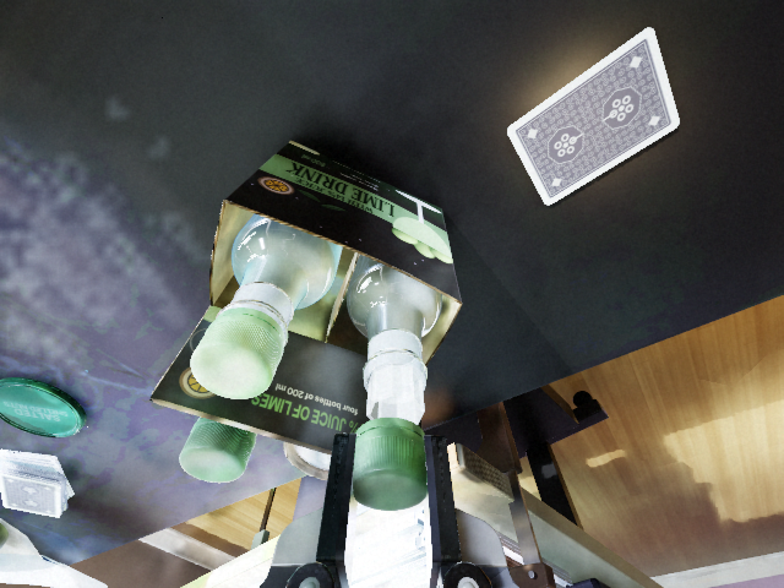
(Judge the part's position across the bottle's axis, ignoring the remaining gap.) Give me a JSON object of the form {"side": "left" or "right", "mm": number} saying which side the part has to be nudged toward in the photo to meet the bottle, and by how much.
{"side": "right", "mm": 1.9}

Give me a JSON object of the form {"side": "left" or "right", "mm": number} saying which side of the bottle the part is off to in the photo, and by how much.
{"side": "left", "mm": 1.9}

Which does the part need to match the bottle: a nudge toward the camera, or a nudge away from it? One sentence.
It needs a nudge toward the camera.

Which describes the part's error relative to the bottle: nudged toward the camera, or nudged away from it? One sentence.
It's nudged away from the camera.
